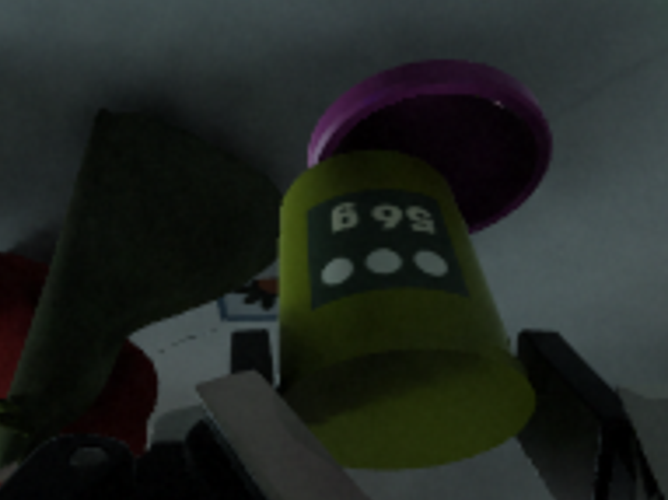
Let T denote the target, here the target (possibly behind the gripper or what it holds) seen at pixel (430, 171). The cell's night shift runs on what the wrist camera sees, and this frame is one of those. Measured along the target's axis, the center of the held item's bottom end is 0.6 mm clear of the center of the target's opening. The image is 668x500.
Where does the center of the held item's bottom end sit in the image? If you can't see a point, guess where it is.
(365, 206)
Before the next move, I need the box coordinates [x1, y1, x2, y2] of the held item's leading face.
[280, 147, 451, 257]
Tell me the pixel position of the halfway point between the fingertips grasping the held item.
(389, 369)
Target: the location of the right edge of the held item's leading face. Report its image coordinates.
(452, 192)
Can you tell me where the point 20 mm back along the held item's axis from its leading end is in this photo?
(374, 282)
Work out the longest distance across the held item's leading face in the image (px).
172 px
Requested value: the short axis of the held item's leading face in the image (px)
109 px
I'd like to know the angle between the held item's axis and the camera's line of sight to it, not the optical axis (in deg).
50.4 degrees
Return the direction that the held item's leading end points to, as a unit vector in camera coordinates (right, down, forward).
[0.00, -0.75, 0.66]
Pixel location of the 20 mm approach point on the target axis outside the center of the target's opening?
(446, 246)
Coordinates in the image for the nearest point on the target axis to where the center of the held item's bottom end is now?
(431, 173)
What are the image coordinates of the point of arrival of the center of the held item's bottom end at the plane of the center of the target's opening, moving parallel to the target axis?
(365, 204)
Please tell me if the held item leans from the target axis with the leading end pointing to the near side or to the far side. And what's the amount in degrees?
Near side, 0.9 degrees
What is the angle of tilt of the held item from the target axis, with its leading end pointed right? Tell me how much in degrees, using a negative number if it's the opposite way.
0.6
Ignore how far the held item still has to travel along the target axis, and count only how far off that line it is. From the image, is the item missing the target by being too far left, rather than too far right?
Yes
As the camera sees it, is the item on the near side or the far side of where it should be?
the far side
